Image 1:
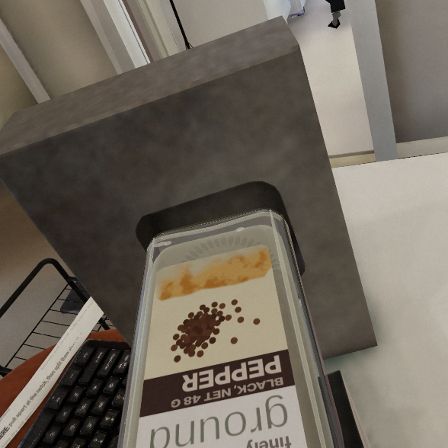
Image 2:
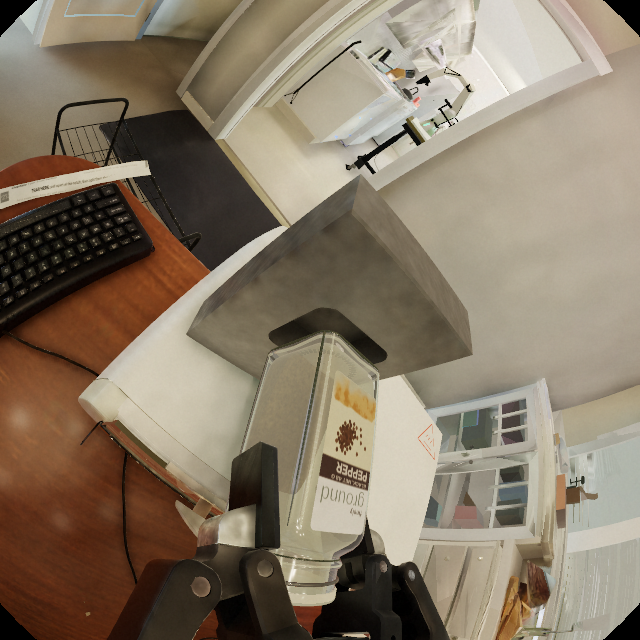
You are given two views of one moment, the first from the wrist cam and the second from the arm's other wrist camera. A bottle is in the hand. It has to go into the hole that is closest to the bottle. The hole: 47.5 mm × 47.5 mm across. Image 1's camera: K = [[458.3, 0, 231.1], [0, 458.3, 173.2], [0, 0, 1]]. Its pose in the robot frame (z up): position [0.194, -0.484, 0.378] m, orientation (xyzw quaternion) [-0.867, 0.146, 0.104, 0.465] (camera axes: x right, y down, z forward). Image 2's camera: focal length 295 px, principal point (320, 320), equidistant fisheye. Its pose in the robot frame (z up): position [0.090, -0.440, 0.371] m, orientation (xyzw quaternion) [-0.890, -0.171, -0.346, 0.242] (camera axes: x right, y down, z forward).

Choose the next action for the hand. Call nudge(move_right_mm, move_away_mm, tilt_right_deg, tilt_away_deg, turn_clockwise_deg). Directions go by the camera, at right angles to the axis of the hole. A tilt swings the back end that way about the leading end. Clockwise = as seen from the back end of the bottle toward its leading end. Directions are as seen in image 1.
nudge(-0.9, -0.2, 0, 3, -5)

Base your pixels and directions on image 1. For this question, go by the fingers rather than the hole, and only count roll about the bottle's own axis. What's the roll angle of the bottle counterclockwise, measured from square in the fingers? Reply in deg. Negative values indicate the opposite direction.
-7

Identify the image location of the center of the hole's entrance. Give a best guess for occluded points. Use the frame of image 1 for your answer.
(224, 251)

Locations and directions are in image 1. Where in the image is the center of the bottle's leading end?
(228, 268)

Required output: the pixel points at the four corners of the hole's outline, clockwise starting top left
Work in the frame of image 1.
(126, 220), (273, 174), (310, 278), (184, 314)

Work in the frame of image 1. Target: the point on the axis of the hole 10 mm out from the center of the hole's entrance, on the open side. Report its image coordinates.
(226, 273)

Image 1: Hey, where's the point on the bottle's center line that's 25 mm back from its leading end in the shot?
(233, 331)

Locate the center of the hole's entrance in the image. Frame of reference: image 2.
(326, 347)

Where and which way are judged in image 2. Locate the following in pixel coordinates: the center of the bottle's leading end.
(324, 361)

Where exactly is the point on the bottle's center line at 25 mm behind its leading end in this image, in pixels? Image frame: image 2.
(315, 409)

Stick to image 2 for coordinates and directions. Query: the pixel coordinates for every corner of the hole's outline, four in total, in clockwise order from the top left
(262, 335), (328, 302), (394, 358), (325, 377)

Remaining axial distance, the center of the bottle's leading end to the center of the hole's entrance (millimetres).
7.6 mm

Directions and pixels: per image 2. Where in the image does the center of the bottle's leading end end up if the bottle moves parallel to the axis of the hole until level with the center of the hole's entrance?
(327, 348)

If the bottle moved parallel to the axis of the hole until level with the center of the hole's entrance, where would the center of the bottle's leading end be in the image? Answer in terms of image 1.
(227, 251)
